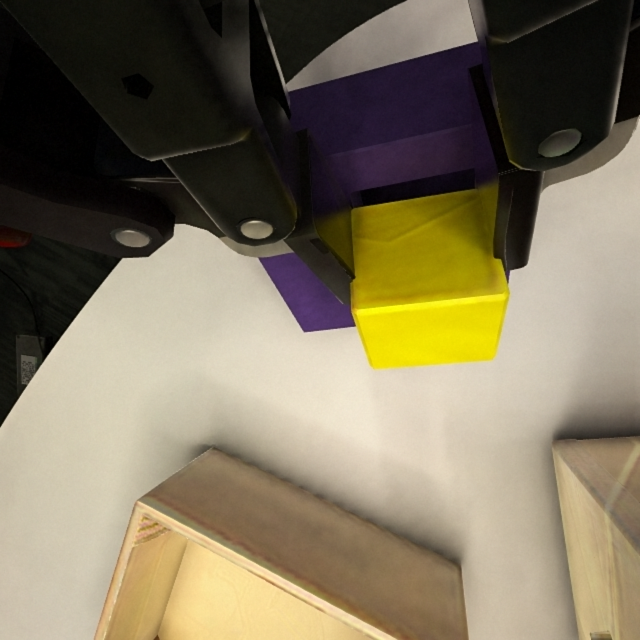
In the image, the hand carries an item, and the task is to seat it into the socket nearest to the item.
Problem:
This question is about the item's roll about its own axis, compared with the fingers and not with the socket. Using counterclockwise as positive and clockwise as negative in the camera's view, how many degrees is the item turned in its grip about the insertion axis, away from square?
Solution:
-7°
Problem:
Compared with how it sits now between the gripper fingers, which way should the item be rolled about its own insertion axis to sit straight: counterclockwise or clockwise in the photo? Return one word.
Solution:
counterclockwise
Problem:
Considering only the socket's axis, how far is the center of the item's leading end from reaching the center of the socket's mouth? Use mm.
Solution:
4.6 mm
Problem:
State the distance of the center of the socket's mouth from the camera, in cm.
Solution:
11.8 cm
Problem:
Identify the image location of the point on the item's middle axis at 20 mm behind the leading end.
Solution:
(423, 301)
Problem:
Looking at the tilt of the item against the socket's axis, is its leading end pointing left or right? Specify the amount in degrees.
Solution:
0°
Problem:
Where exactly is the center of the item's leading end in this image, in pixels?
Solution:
(416, 236)
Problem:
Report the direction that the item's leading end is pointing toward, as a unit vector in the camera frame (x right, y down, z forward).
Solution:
[0.03, -0.85, 0.52]
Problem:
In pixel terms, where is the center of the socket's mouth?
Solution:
(420, 223)
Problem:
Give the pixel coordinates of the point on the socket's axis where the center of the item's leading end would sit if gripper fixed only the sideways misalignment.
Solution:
(422, 236)
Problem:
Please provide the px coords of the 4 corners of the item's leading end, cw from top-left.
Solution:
(348, 206), (482, 185), (475, 262), (365, 276)
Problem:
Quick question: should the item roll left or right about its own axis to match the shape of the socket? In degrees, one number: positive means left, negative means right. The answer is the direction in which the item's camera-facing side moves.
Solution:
+2
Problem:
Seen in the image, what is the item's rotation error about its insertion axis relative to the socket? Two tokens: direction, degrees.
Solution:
clockwise 2
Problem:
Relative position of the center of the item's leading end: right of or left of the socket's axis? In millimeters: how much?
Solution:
1.5 mm left
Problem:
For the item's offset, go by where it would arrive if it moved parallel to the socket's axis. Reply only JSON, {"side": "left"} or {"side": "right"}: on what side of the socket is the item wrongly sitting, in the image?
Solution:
{"side": "left"}
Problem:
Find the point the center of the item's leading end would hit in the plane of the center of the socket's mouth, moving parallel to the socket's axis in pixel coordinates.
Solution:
(414, 223)
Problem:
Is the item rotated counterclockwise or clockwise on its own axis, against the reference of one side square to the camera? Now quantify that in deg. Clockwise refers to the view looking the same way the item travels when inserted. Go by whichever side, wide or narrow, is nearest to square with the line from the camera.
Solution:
1° clockwise
